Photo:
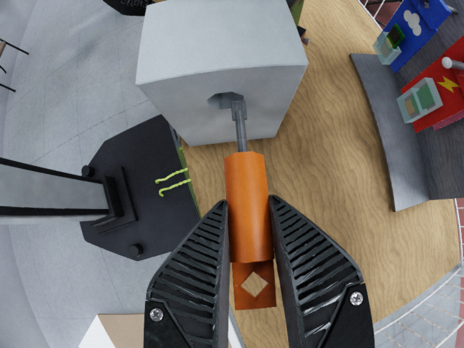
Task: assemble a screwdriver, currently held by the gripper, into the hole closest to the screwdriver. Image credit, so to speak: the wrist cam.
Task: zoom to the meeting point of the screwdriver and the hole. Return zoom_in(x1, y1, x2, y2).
zoom_in(170, 80, 380, 290)
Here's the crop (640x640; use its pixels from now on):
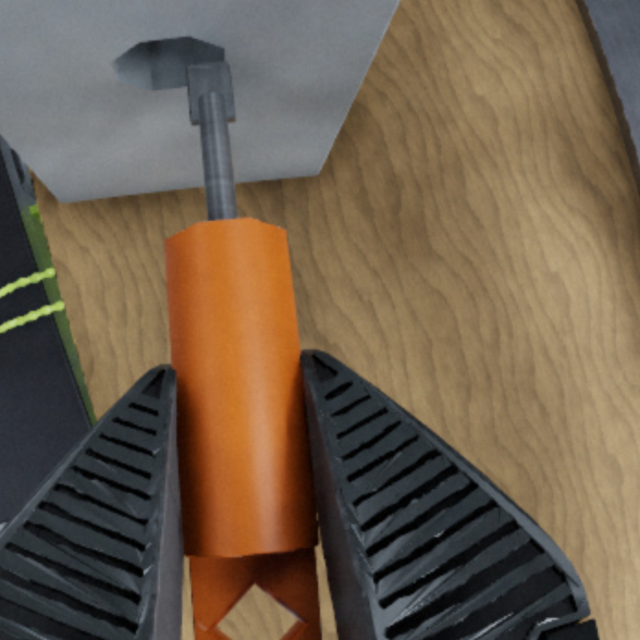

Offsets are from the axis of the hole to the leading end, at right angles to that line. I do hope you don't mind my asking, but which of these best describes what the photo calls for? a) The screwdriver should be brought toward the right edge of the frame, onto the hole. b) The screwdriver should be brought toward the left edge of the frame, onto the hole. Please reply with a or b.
b

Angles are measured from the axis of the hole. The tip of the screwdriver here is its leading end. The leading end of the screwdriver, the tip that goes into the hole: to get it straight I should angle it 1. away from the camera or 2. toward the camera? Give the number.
2

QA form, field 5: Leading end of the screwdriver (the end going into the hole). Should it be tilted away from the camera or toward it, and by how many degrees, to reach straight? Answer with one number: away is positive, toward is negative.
-11°

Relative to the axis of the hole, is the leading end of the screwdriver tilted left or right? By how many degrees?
right, 1°

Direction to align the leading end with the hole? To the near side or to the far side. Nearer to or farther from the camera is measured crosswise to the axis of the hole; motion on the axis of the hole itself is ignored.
far side

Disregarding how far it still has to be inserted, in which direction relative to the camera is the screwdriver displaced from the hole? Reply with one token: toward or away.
toward
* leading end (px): (207, 63)
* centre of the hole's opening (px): (169, 65)
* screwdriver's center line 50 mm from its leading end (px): (233, 327)
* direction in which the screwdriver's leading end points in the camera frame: [-0.07, -0.94, 0.32]
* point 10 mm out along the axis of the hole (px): (174, 113)
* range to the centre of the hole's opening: 12.9 cm
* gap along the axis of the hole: 1.7 mm
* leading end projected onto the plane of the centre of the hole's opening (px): (206, 55)
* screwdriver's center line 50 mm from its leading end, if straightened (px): (239, 335)
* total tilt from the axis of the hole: 11°
